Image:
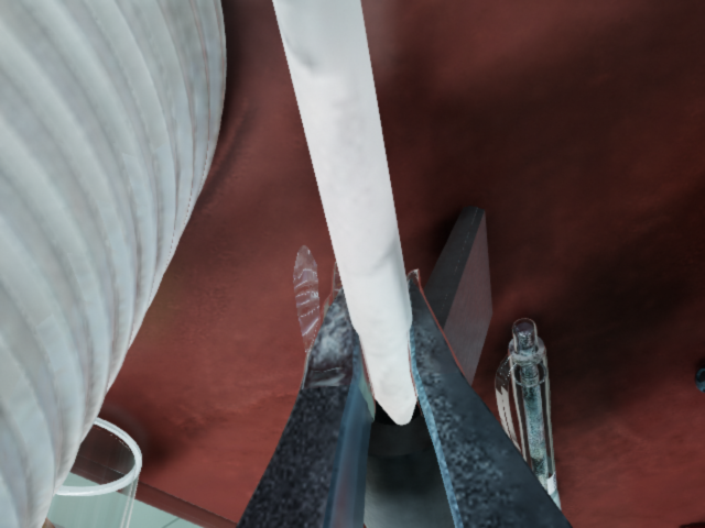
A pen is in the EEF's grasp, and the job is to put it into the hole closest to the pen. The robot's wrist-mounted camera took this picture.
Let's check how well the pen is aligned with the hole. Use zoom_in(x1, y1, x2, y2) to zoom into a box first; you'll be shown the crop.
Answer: zoom_in(300, 308, 520, 528)
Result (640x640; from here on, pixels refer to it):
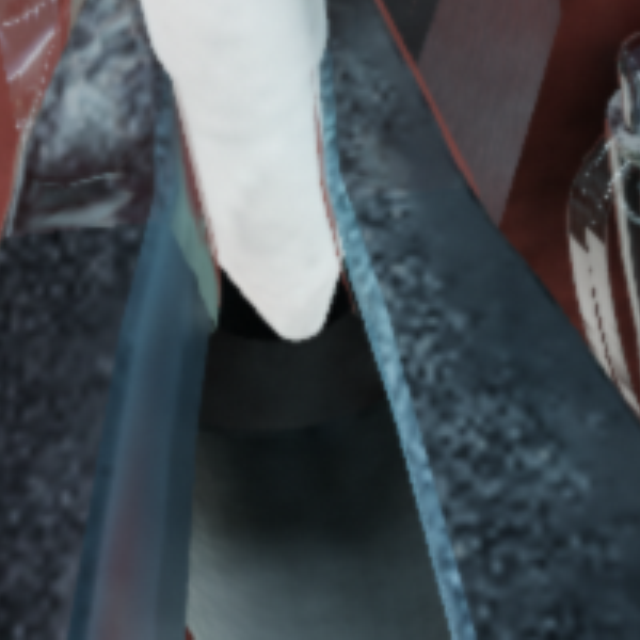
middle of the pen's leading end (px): [297, 316]
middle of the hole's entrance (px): [277, 259]
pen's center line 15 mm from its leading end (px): [268, 172]
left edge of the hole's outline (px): [183, 280]
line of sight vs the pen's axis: 35°
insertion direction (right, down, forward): [0.17, 0.70, 0.69]
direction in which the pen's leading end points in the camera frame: [0.16, 0.70, 0.70]
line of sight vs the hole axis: 37°
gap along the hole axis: 2.4 mm
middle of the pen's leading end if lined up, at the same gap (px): [273, 238]
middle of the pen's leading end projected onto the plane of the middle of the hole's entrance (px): [302, 338]

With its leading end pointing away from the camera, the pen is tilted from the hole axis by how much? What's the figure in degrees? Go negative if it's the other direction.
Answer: +1

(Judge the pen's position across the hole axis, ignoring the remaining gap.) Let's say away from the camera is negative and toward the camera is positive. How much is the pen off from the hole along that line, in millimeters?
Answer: +6.5 mm
